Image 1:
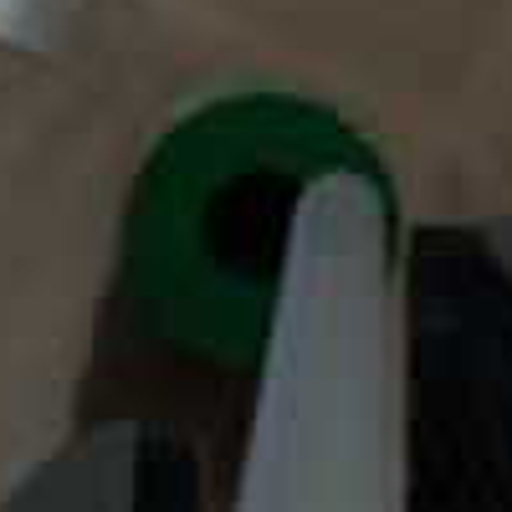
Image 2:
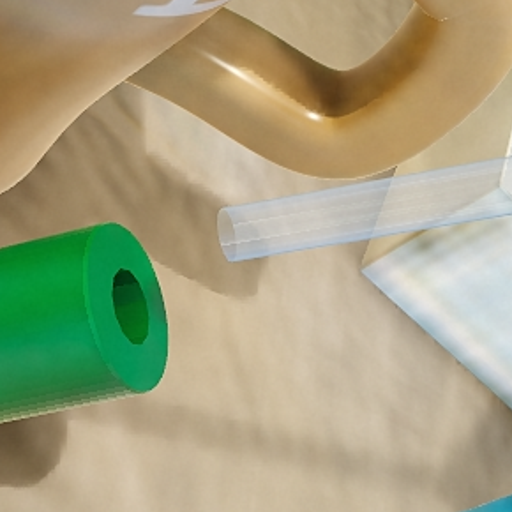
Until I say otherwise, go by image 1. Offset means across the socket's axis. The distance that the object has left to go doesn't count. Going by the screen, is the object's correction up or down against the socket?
The correction is down on the screen.
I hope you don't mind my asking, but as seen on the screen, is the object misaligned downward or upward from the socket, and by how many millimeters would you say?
Upward, 3.4 mm
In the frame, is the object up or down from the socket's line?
It's up from the line in the frame.
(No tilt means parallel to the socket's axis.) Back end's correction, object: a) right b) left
a
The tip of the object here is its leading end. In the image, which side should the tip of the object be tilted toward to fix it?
Left
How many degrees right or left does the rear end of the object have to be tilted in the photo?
3° right.
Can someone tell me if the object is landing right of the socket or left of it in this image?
It's landing right of it.
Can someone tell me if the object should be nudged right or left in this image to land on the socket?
It should be nudged left.
